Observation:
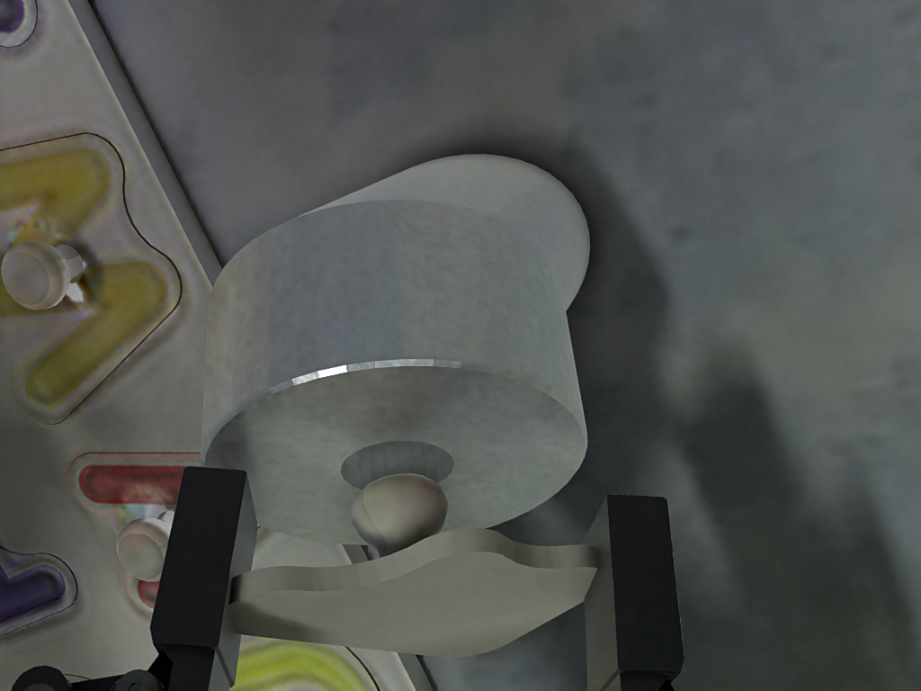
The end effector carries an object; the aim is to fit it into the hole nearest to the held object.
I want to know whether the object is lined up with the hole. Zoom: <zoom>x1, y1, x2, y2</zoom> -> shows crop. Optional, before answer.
<zoom>260, 330, 510, 580</zoom>
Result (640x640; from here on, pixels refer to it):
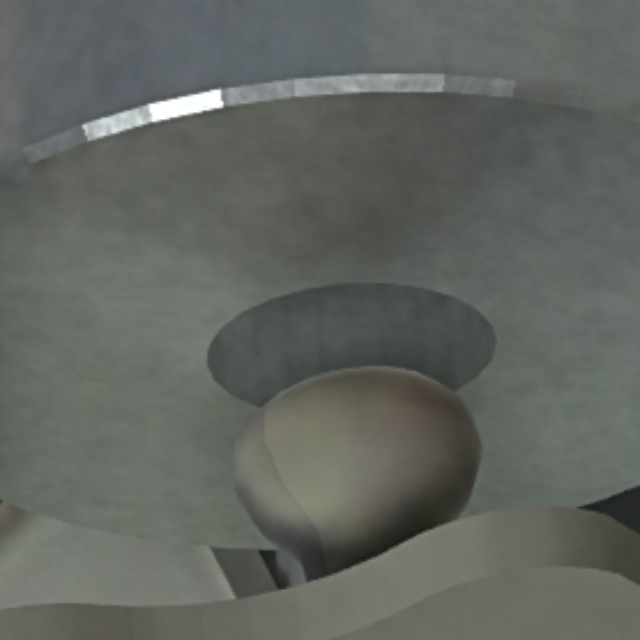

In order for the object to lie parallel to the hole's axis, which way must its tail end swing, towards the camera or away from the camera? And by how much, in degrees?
1° away

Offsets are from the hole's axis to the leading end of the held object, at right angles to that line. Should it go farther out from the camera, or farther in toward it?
Farther out from the camera, 2.0 mm.

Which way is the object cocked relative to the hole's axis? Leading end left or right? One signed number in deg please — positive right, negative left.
-5
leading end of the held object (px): (347, 398)
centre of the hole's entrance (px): (352, 353)
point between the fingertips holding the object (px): (420, 537)
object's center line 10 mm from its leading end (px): (377, 578)
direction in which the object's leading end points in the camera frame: [-0.18, -0.80, 0.57]
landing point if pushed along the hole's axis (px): (343, 335)
